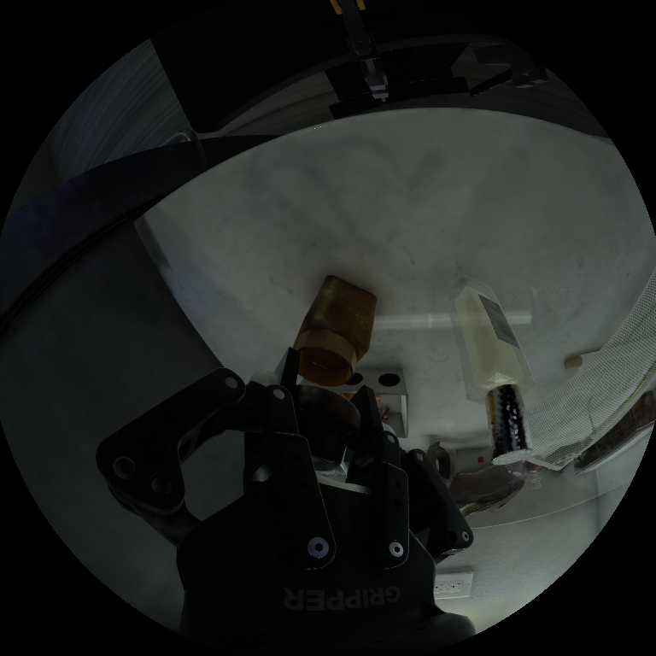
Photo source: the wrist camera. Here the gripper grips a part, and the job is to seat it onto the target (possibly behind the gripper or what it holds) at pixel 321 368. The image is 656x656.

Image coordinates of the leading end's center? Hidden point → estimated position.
(319, 408)
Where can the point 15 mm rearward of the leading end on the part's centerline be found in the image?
(311, 432)
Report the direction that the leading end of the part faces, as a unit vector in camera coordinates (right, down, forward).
[0.22, -0.61, 0.76]
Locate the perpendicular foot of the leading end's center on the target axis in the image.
(310, 404)
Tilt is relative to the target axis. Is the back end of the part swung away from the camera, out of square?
No
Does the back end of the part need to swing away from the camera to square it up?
Yes
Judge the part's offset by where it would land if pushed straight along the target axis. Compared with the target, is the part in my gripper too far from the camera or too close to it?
It's too far from the camera.
